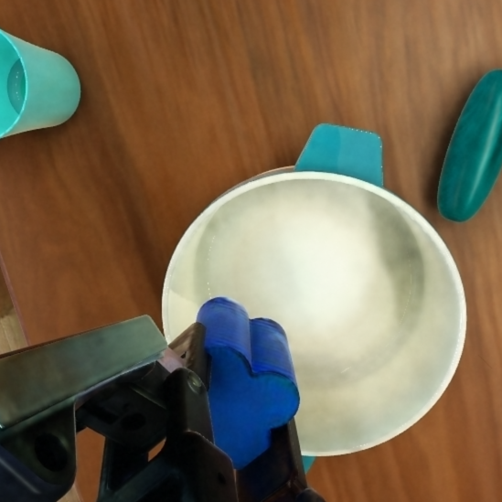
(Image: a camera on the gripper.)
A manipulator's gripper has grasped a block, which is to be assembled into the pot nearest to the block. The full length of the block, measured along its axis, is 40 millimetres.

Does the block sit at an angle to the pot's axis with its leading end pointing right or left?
Left
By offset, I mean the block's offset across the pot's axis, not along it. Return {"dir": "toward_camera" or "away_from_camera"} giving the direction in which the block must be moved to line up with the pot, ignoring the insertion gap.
{"dir": "toward_camera"}
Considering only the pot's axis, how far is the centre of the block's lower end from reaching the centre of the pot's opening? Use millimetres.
18.6 mm
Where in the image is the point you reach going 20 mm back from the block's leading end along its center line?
(230, 375)
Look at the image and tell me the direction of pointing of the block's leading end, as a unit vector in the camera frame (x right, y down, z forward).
[0.03, -0.21, 0.98]
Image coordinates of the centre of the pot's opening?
(307, 322)
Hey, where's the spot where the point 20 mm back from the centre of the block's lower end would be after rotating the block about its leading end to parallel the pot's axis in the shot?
(224, 374)
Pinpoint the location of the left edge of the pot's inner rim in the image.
(165, 304)
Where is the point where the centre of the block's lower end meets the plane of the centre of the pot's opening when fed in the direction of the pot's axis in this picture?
(236, 328)
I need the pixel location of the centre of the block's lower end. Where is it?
(230, 348)
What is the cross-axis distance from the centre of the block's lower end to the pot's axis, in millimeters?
29.9
